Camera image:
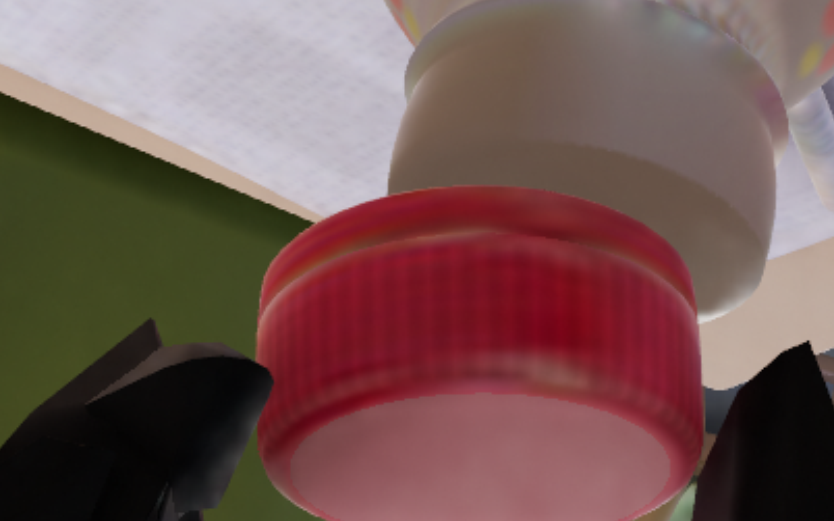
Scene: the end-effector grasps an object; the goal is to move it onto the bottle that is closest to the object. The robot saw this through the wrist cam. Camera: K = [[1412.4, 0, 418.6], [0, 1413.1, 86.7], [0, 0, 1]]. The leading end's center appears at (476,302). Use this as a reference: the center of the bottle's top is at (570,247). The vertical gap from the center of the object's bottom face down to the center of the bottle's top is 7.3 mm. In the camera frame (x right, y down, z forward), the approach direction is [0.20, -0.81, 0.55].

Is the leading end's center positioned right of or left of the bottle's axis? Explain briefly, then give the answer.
Leading end at (476,302), bottle at (570,247)
Gap along the axis ≈ 7.3 mm
Pushed straight on, it lands at (489,236)
Its miss has a component of 81.1 px left
Scale that way ≈ 10.18 px/mm
Offset = 81.1 / 10.18 = 8.0 mm
So: Left

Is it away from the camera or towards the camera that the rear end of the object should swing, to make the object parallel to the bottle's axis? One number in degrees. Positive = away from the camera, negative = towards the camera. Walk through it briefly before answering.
If it were straight, the object would be seen about 65° from end-on
It's seen about 61° from end-on
Its rear end leans 65 - 61 = 4° towards the camera, so its leading end points away from the camera
So: 4

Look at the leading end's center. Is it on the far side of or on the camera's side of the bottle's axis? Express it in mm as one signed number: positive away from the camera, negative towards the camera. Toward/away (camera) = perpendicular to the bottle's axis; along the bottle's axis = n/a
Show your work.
Leading end at (476,302), bottle at (570,247)
Gap along the axis ≈ 7.3 mm
Pushed straight on, it lands at (489,236)
Its miss has a component of 5.1 px away from the camera
Scale that way ≈ 4.77 px/mm
Offset = 5.1 / 4.77 = 1.1 mm
So: 1.1

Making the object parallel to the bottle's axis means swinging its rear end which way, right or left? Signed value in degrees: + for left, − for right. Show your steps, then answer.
Leading end at (476,302)
10 mm back along its center line: (477,398)
If it were straight, that would be at (456,398)
The difference has a component of 20.7 px right
At about 10.85 px/mm, that's 20.7 / 10.85 = 1.9 mm
Its rear end leans asin(1.9 / 10) = 11° that way, so its leading end points left
So: 11

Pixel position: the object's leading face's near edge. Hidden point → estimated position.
(489,182)

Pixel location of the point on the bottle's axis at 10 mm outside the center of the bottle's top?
(554,339)

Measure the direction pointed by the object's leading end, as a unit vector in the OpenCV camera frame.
[0.01, -0.79, 0.61]
